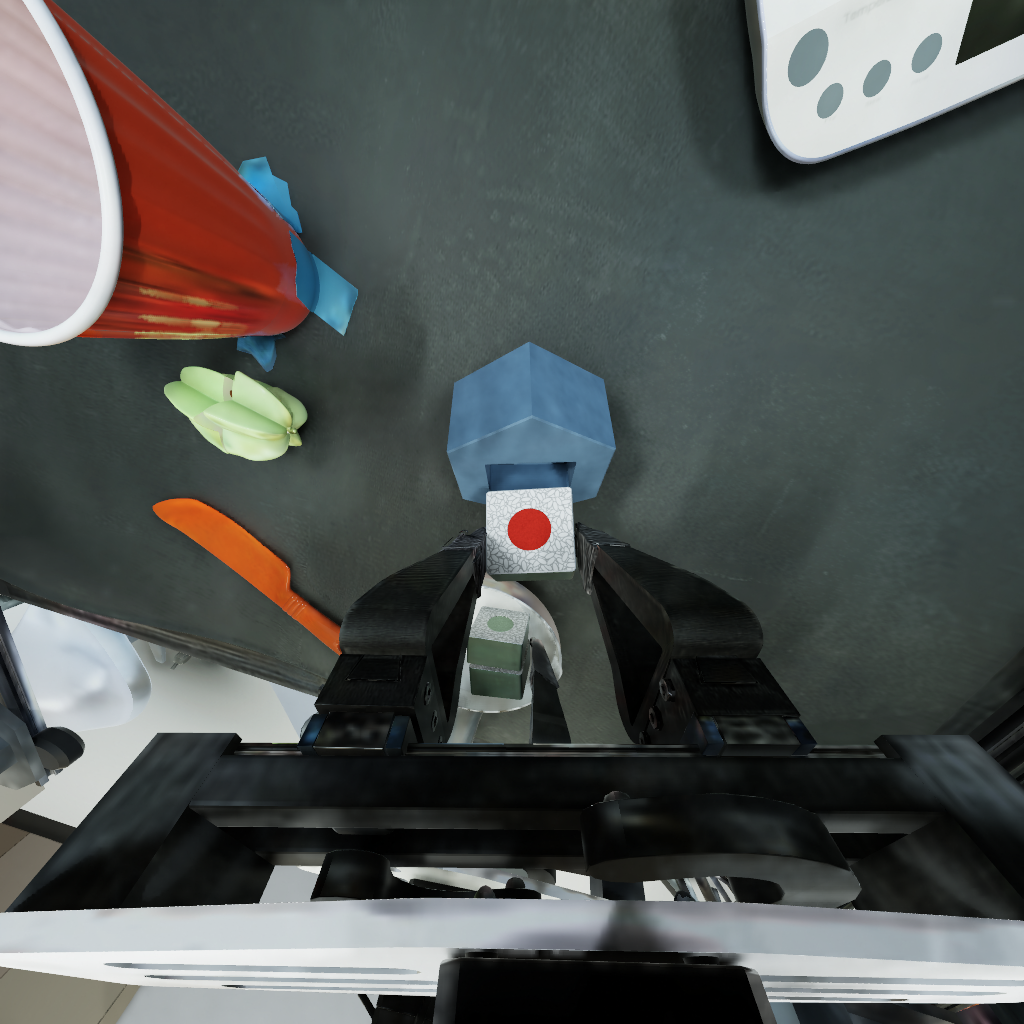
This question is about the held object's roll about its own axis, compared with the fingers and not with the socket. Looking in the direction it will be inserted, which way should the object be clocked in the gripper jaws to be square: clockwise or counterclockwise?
Clockwise
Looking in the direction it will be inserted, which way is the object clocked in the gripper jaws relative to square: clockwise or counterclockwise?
Counterclockwise
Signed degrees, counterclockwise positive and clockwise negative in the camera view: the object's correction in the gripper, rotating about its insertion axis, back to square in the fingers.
-6°
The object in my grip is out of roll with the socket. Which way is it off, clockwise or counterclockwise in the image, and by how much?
Counterclockwise, by 5°.
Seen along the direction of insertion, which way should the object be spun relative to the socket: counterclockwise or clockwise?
It should be spun clockwise.
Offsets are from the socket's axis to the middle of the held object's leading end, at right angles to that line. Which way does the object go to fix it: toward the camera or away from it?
Toward the camera, 5.2 mm.
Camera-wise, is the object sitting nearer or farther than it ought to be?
farther
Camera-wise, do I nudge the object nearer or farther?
nearer
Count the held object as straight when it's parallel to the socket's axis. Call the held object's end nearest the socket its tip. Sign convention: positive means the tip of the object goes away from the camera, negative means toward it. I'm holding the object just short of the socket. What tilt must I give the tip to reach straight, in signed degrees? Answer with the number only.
6
